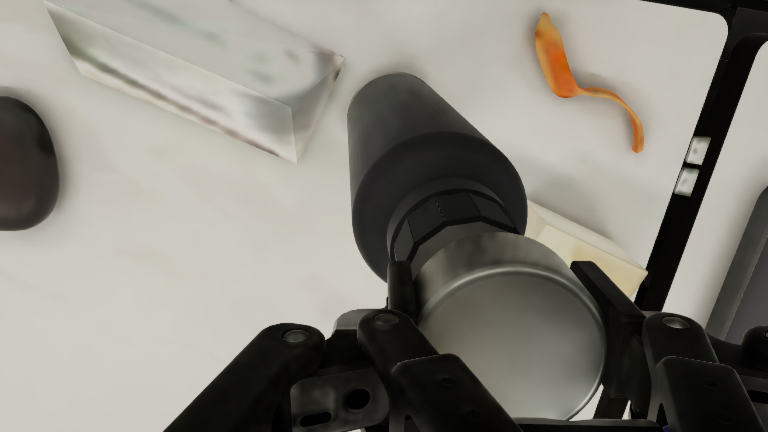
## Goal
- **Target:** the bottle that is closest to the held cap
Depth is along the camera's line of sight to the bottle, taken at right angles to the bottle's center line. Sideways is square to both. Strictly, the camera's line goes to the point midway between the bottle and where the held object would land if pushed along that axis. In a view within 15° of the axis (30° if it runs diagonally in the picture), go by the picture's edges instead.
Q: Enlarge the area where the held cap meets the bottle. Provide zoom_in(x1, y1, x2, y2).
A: zoom_in(320, 152, 600, 432)
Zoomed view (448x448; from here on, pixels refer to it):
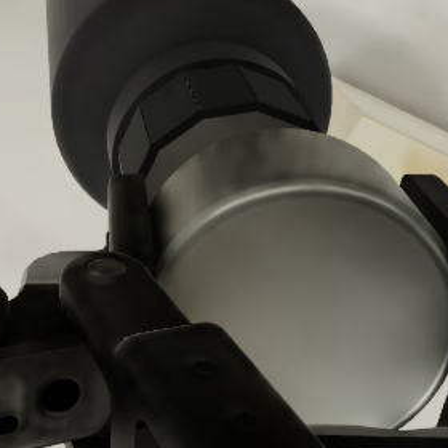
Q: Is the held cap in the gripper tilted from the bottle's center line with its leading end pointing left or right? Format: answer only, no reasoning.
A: Right
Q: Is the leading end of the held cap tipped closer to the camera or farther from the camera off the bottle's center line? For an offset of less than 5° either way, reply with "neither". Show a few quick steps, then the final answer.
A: Leading end at (276, 260)
20 mm back along its center line: (296, 318)
If it were straight, that would be at (308, 326)
The difference has a component of 11.8 px closer to the camera
At about 5.24 px/mm, that's 11.8 / 5.24 = 2.3 mm
Its back end leans asin(2.3 / 20) = 7° that way, so its leading end points farther from the camera
=> Farther
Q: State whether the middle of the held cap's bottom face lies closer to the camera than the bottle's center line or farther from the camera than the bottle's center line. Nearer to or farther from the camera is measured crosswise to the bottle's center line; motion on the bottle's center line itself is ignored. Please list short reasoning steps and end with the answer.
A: Leading end at (276, 260), bottle at (238, 205)
Gap along the axis ≈ 18.3 mm
Pushed straight on, it lands at (252, 211)
Its miss has a component of 11.4 px farther from the camera
Scale that way ≈ 4.43 px/mm
Offset = 11.4 / 4.43 = 2.6 mm
=> Farther
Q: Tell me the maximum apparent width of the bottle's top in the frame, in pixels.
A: 222 px
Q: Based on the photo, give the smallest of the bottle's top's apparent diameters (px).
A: 192 px
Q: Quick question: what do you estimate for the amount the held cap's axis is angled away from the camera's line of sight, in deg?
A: 28°
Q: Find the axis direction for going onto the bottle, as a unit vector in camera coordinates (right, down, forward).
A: [-0.07, -0.36, 0.93]
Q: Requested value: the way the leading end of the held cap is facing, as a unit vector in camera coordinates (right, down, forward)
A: [0.03, -0.29, 0.96]
